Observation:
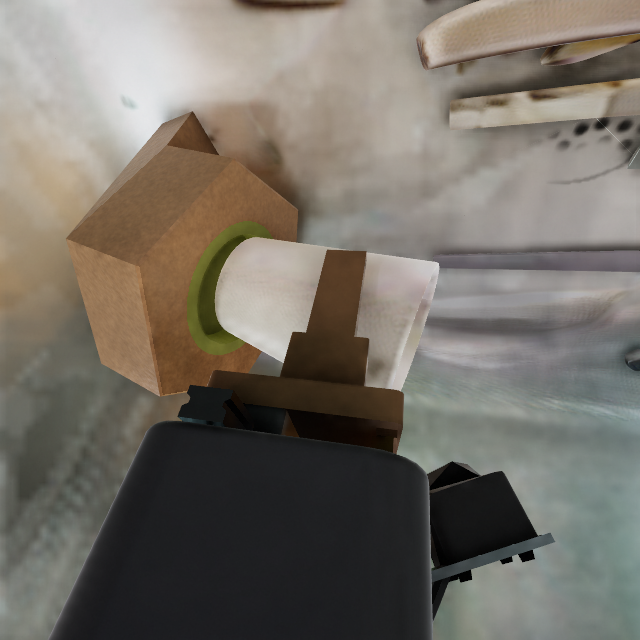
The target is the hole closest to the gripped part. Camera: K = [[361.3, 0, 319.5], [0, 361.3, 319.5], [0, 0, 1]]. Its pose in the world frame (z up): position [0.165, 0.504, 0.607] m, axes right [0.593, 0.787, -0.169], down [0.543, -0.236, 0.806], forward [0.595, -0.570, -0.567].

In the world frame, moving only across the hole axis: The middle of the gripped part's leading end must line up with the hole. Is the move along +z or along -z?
+z
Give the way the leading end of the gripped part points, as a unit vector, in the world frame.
[-0.50, -0.82, -0.29]
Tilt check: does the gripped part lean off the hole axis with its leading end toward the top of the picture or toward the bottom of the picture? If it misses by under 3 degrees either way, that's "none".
none
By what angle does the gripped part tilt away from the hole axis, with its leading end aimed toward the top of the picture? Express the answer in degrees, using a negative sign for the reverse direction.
-0.9
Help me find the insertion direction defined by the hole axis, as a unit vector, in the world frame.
[-0.47, -0.82, -0.32]
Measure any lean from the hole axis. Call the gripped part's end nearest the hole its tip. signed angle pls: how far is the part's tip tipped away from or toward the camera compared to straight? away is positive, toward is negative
-2.9°
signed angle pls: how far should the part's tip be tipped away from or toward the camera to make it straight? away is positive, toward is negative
+2.9°
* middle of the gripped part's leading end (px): (246, 285)
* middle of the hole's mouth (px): (239, 290)
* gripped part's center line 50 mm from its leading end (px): (350, 320)
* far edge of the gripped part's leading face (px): (268, 294)
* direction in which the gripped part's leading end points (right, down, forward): [-0.89, -0.31, 0.33]
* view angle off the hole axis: 54.6 degrees
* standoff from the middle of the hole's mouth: 2.9 mm
